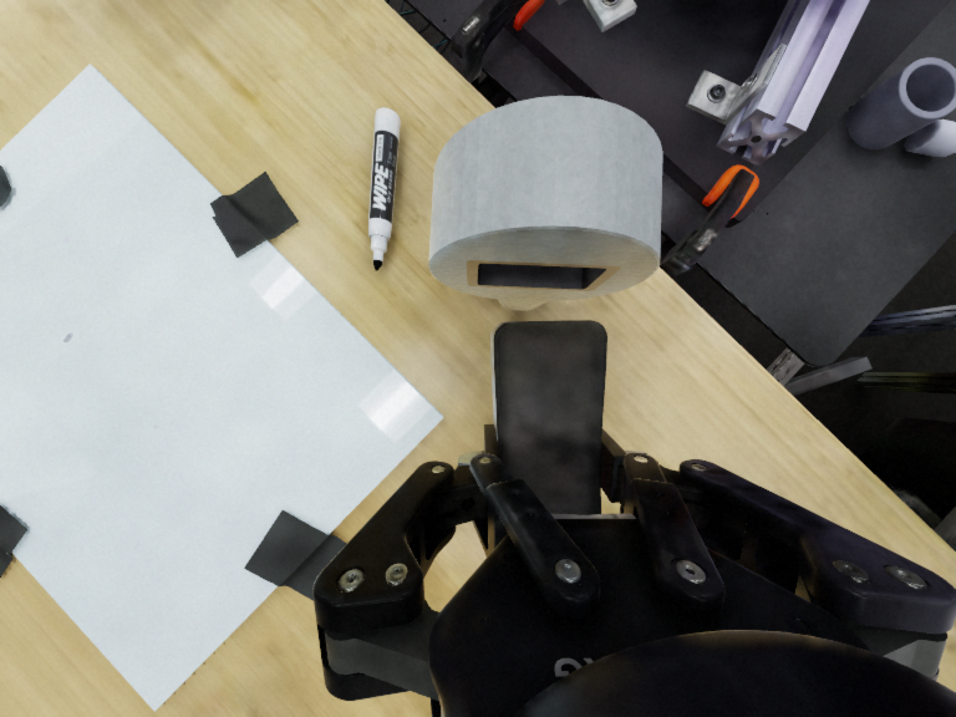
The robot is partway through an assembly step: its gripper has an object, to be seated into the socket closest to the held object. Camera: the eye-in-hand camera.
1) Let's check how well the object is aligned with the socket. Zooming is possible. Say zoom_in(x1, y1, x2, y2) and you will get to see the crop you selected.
zoom_in(310, 150, 690, 530)
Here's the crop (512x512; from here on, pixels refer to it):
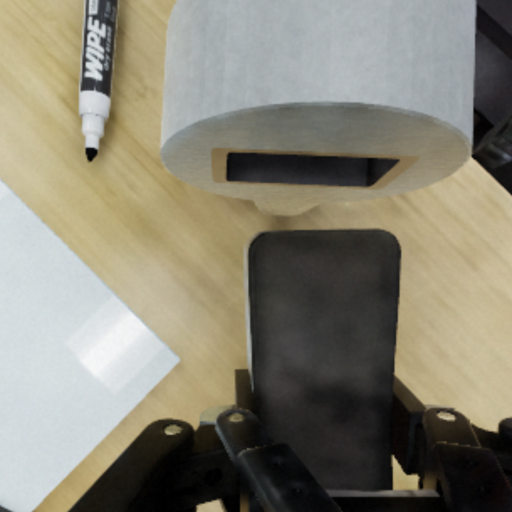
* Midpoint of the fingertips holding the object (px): (309, 388)
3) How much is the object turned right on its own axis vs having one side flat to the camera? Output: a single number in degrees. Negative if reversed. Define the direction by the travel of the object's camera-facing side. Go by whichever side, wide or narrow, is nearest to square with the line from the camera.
11
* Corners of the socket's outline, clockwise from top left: (224, 151), (405, 159), (369, 187), (226, 181)
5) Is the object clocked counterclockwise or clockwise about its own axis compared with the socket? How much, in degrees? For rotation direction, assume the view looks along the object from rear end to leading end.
0°
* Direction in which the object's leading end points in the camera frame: [-0.01, -1.00, -0.09]
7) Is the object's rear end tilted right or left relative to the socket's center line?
Right
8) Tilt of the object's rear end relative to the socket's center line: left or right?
Right
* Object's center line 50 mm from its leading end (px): (316, 362)
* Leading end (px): (316, 228)
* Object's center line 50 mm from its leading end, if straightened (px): (311, 366)
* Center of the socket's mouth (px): (305, 171)
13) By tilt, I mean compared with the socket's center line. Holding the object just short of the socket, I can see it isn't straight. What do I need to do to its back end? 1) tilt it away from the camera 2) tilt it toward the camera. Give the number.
2
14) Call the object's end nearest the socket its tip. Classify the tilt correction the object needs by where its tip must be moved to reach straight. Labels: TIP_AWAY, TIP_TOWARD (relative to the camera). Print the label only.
TIP_AWAY
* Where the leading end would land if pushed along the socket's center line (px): (319, 173)
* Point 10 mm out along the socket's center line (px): (303, 198)
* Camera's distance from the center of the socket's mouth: 15.6 cm
